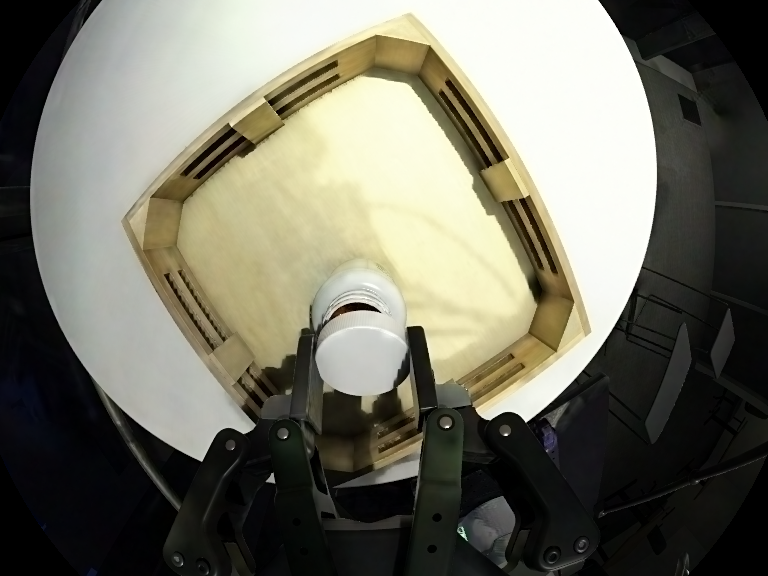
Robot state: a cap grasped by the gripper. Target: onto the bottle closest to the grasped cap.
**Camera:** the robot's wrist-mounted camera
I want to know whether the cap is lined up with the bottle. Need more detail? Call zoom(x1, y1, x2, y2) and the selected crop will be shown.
zoom(290, 270, 450, 430)
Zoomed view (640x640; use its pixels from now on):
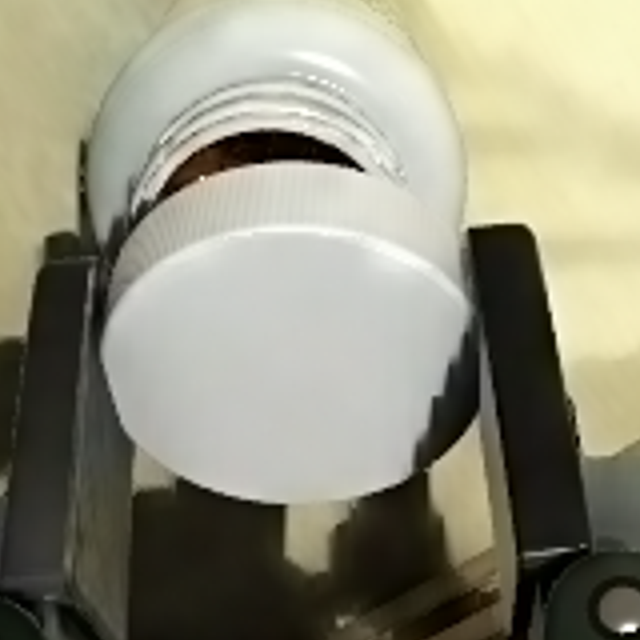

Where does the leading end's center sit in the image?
(294, 313)

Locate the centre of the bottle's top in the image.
(270, 252)

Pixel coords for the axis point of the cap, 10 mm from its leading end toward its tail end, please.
(294, 377)

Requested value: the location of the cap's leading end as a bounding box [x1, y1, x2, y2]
[109, 160, 479, 437]

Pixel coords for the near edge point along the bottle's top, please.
(277, 115)

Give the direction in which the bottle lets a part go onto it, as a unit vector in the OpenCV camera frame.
[-0.06, -0.20, 0.98]

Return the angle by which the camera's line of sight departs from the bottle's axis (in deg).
21°

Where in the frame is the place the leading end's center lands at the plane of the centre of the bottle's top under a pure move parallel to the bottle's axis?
(295, 254)

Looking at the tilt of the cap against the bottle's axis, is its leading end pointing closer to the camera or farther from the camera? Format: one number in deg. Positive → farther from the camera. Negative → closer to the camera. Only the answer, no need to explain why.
-18

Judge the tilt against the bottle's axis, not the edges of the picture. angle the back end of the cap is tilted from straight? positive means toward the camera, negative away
-18°
